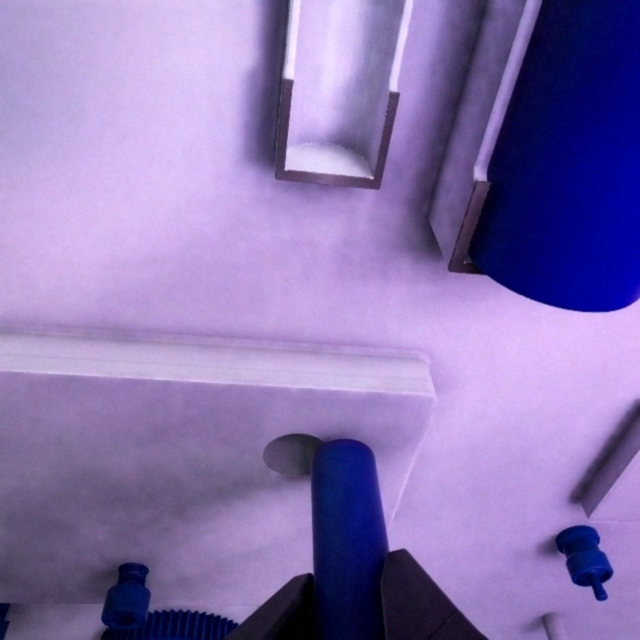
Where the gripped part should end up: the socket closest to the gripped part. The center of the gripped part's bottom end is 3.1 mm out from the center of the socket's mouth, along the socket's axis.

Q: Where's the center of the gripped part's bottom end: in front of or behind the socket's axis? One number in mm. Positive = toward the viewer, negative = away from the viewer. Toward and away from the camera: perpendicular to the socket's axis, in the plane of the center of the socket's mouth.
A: 1.0
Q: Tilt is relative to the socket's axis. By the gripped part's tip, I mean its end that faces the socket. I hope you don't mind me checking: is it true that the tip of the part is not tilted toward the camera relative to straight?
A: Yes
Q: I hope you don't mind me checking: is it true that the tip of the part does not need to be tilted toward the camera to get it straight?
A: No
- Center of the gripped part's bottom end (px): [342, 460]
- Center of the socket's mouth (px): [296, 456]
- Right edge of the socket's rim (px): [329, 454]
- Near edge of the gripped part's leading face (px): [342, 437]
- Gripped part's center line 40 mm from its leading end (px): [356, 619]
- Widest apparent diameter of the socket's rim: 67 px
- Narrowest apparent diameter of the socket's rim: 42 px
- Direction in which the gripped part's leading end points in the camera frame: [-0.03, -0.54, 0.84]
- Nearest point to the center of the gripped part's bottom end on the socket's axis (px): [296, 466]
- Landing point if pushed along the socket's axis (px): [341, 450]
